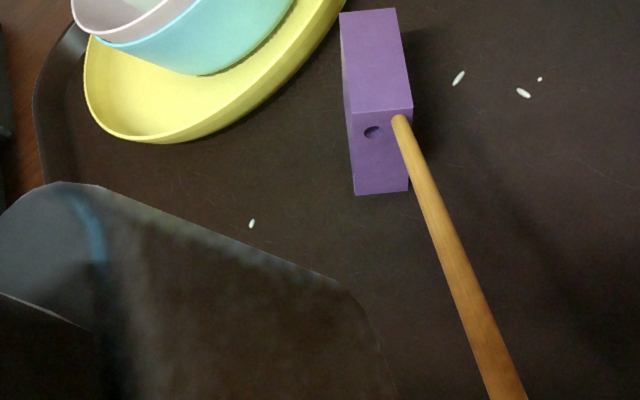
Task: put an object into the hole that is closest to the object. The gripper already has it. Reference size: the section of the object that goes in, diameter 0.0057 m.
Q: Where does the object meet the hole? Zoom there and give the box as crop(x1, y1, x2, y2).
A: crop(320, 30, 470, 180)
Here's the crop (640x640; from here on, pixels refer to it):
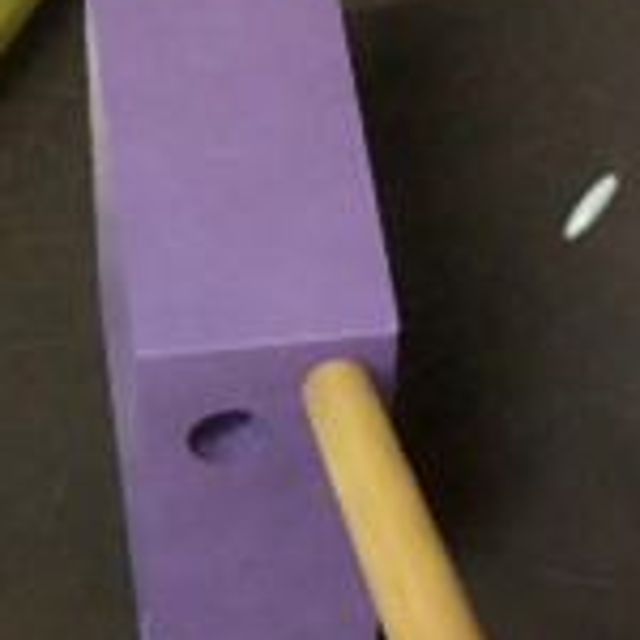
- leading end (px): [333, 382]
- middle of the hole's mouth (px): [230, 437]
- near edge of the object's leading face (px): [328, 354]
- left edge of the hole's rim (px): [187, 444]
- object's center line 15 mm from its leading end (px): [380, 501]
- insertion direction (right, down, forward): [-0.07, -0.83, 0.55]
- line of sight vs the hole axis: 52 deg
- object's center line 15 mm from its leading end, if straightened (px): [361, 543]
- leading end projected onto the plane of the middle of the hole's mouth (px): [331, 369]
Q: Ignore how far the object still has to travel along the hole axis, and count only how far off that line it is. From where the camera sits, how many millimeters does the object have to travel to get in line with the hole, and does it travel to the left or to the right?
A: 8.3 mm, to the left
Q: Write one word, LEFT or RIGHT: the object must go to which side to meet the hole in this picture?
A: LEFT
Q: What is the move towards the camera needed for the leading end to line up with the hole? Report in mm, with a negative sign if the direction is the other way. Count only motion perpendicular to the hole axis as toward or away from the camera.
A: -6.1
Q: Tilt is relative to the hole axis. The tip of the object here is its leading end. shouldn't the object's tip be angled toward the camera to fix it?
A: yes
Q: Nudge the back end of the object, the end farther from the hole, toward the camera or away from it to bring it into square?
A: Away from it
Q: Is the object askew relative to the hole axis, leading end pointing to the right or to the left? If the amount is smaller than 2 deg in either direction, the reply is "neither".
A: left
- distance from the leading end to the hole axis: 10.3 mm
